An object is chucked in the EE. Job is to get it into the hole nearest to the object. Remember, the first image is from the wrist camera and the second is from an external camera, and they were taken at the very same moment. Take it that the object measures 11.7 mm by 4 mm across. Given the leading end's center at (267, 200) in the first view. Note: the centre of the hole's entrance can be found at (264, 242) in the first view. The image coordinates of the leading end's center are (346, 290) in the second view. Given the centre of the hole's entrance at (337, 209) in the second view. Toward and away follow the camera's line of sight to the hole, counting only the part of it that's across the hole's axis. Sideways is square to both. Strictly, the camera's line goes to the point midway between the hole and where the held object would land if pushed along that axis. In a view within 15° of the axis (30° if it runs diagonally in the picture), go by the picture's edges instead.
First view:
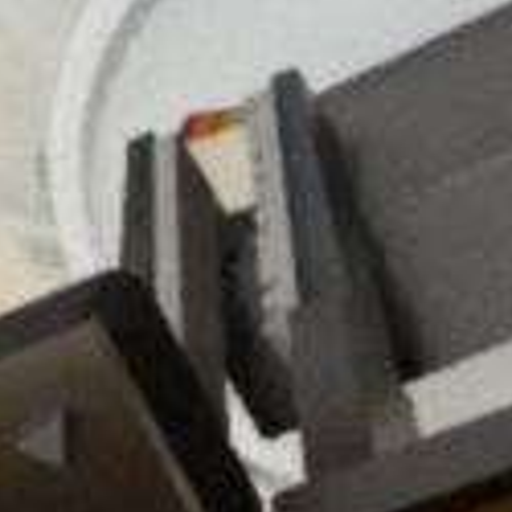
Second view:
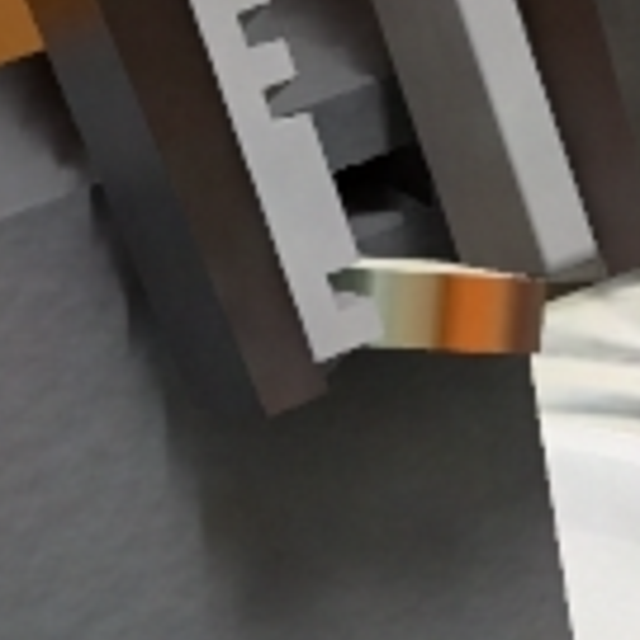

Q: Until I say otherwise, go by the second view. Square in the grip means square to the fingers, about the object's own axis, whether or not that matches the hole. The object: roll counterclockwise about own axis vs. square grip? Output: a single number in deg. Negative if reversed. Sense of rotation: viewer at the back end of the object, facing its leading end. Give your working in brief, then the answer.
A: Across its leading end, its midline runs from (343, 324) to (349, 256)
Square in the fingers, that would run from (356, 322) to (336, 258)
So it's rolled about 23° clockwise
Answer: -23
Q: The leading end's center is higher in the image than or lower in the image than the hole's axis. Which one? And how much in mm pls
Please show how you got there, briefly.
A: Leading end at (346, 290), hole at (337, 209)
Gap along the axis ≈ 4.0 mm
Pushed straight in, it lands at (313, 269)
Its miss has a component of 63.6 px toward the bottom of the picture
Scale that way ≈ 16.96 px/mm
Offset = 63.6 / 16.96 = 3.8 mm
Answer: Lower, 3.8 mm
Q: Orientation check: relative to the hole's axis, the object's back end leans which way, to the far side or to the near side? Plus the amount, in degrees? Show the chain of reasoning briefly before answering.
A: If it were straight, the object would be seen about 35° from end-on
It's seen about 21° from end-on
Its back end leans 35 - 21 = 14° to the near side, so its leading end points to the far side
Answer: Near side, 14 degrees
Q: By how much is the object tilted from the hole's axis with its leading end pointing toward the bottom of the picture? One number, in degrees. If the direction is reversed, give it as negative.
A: +8
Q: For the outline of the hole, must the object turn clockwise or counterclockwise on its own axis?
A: Counterclockwise
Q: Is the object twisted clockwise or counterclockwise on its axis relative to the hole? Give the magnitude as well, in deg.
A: Clockwise, 23 degrees
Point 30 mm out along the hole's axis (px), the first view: (150, 43)
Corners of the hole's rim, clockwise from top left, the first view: (224, 253), (308, 215), (305, 230), (220, 268)
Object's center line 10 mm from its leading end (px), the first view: (234, 143)
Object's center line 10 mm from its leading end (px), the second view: (411, 304)
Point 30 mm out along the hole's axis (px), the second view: (633, 385)
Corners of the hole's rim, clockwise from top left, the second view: (237, 208), (422, 138), (434, 210), (252, 282)
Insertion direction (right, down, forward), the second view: [-0.47, -0.32, 0.83]
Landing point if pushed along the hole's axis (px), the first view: (281, 226)
